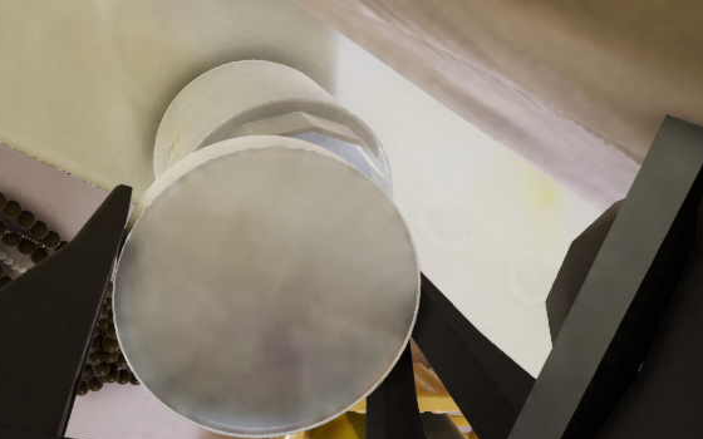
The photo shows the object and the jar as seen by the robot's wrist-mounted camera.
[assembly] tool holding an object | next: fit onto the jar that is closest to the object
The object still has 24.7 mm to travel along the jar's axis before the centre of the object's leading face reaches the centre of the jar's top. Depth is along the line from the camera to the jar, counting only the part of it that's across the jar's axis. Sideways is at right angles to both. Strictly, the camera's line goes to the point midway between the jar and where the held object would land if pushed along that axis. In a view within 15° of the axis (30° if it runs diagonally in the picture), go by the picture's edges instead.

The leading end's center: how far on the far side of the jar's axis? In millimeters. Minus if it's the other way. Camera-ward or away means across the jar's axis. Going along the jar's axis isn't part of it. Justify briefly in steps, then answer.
Leading end at (259, 275), jar at (296, 229)
Gap along the axis ≈ 24.7 mm
Pushed straight on, it lands at (233, 224)
Its miss has a component of 36.4 px nearer to the camera
Scale that way ≈ 3.31 px/mm
Offset = 36.4 / 3.31 = 11.0 mm
=> -11.0
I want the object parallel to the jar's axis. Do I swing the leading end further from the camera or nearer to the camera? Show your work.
Leading end at (259, 275)
10 mm back along its center line: (267, 291)
If it were straight, that would be at (272, 301)
The difference has a component of 9.7 px nearer to the camera
At about 3.85 px/mm, that's 9.7 / 3.85 = 2.5 mm
Its back end leans asin(2.5 / 10) = 14° that way, so its leading end points further from the camera
=> nearer
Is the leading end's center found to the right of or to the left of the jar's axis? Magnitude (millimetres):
13.2 mm left
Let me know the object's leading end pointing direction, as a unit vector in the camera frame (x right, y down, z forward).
[-0.15, -0.26, 0.95]
